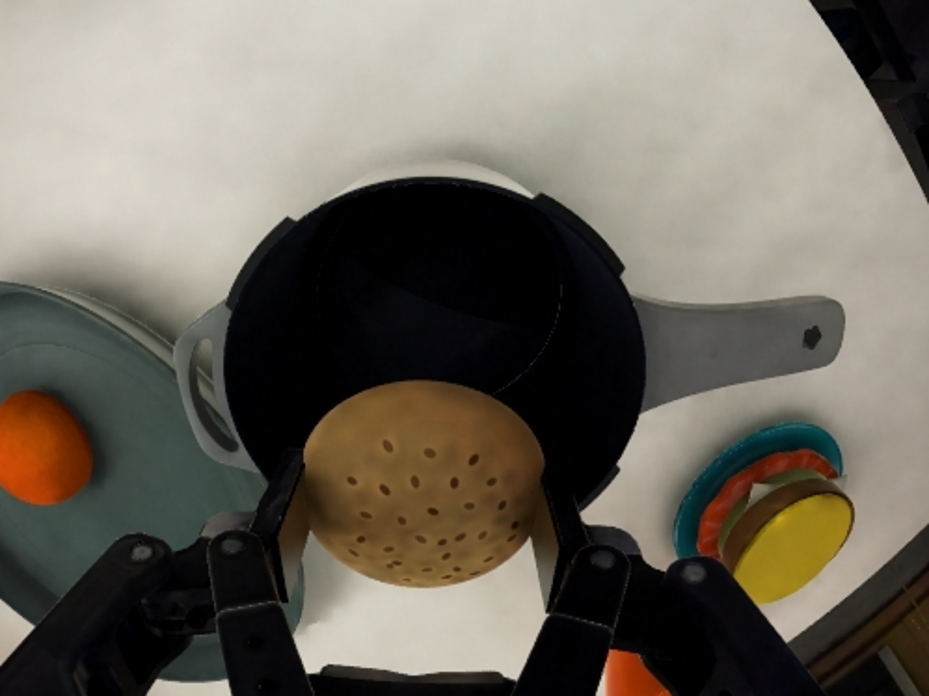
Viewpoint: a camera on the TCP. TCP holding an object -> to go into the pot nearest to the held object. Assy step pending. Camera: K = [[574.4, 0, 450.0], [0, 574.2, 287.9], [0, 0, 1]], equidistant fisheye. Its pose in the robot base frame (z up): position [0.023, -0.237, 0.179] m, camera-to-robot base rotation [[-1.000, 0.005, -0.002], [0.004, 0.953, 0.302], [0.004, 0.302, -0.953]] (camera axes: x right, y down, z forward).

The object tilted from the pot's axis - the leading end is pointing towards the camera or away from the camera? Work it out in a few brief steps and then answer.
If it were straight, the object would be seen about 37° from end-on
It's seen about 42° from end-on
Its rear end leans 42 - 37 = 5° away from the camera, so its leading end points towards the camera
Answer: towards

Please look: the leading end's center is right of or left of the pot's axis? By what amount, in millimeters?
left, 1.6 mm

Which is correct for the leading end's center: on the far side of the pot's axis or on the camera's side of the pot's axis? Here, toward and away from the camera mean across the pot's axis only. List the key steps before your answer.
Leading end at (422, 482), pot at (433, 397)
Gap along the axis ≈ 4.3 mm
Pushed straight in, it lands at (423, 473)
Its miss has a component of 76.3 px away from the camera
Scale that way ≈ 3.1 px/mm
Offset = 76.3 / 3.1 = 24.6 mm
Answer: far side

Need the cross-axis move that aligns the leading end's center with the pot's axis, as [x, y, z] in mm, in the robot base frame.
[-3.3, -24.4, 0.0]

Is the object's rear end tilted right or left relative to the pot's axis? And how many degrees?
left, 1°

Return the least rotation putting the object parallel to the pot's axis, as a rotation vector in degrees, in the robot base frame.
[5, -1, 0]

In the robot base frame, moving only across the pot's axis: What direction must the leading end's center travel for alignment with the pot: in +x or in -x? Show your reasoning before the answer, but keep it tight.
Move right ≈ 1.6 mm, along [-1.00, 0.07, 0.00]
Move away from the camera ≈ -24.6 mm, along [0.07, 1.00, 0.00]
x: 1.6 × -1.0 + -24.6 × 0.07 = -3.3 mm
Answer: -x

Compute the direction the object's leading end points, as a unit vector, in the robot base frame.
[-0.02, -0.08, -1.00]

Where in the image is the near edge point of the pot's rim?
(447, 182)

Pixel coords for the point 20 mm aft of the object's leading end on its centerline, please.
(417, 535)

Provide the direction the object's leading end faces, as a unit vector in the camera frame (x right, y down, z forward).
[0.02, -0.38, 0.92]

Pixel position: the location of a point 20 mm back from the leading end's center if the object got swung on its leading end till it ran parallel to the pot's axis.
(419, 530)

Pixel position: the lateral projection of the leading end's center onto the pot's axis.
(432, 405)

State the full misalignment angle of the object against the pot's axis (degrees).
5°
